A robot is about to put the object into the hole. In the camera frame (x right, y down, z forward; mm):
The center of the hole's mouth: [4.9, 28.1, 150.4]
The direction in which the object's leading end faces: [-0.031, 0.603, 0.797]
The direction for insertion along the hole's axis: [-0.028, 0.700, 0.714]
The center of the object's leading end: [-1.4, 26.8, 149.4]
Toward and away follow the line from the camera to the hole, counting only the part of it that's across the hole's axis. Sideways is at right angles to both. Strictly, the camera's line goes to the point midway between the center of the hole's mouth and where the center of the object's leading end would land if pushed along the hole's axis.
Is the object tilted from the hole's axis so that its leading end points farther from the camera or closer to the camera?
Farther
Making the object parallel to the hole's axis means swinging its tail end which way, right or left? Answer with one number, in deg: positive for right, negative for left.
-1
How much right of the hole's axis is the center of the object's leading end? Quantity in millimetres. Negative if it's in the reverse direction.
-6.3
